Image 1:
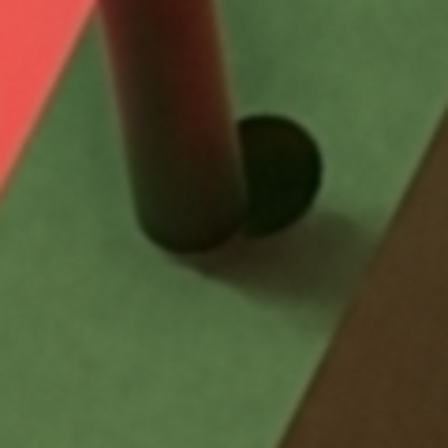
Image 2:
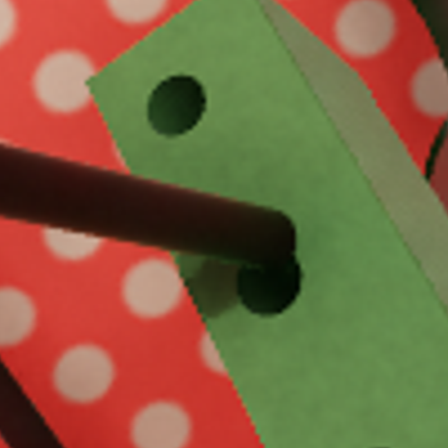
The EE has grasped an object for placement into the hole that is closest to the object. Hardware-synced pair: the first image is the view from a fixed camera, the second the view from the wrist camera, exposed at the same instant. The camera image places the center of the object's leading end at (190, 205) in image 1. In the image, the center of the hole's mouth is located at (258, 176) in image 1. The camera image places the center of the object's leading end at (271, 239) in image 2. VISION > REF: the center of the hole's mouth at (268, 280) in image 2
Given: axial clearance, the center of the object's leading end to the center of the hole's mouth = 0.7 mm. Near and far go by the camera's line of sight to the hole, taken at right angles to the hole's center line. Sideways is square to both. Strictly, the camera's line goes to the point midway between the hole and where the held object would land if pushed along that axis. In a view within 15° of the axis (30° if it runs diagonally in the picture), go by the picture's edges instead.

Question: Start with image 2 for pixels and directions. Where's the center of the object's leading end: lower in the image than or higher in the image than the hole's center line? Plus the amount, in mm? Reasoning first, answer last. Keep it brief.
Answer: Leading end at (271, 239), hole at (268, 280)
Gap along the axis ≈ 0.7 mm
Pushed straight in, it lands at (275, 242)
Its miss has a component of 35.2 px up in the image
Scale that way ≈ 11.47 px/mm
Offset = 35.2 / 11.47 = 3.1 mm
Answer: 3.1 mm higher
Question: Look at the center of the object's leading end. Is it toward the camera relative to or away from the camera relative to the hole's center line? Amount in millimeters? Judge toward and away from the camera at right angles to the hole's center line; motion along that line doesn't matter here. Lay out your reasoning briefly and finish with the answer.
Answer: Image 2: leading end at (271, 239), hole at (268, 280)
Image 1: leading end at (190, 205), hole at (258, 176)
Let g be the gap along the axis, d the offset away from image 2's camera, and s the offset downward in image 2
s ≈ -3.1 mm
In image 2 it looks 1.6 mm out along the axis: 0.52 g + 0.85 d + 0.02 s = 1.6
In image 1 it looks 0.7 mm out along the axis: 0.46 g - 0.74 d - 0.49 s = 0.7
Solving: g = 0.7 mm, d = 1.5 mm
Answer: 1.5 mm away
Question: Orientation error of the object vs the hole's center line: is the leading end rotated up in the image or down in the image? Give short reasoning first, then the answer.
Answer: Leading end at (271, 239)
30 mm back along its center line: (61, 193)
If it were straight, that would be at (93, 117)
The difference has a component of 81.1 px down in the image
At about 13.15 px/mm, that's 81.1 / 13.15 = 6.2 mm
Its rear end leans asin(6.2 / 30) = 12° that way, so its leading end points up in the image
Answer: Up
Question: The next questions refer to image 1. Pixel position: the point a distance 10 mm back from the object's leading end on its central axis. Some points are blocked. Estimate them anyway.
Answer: (175, 116)
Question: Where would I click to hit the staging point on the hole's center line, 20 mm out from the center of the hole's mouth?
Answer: (140, 10)
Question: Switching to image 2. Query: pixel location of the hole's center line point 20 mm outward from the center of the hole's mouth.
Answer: (154, 205)
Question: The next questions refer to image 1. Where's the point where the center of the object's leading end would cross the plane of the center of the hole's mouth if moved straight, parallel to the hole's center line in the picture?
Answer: (194, 210)
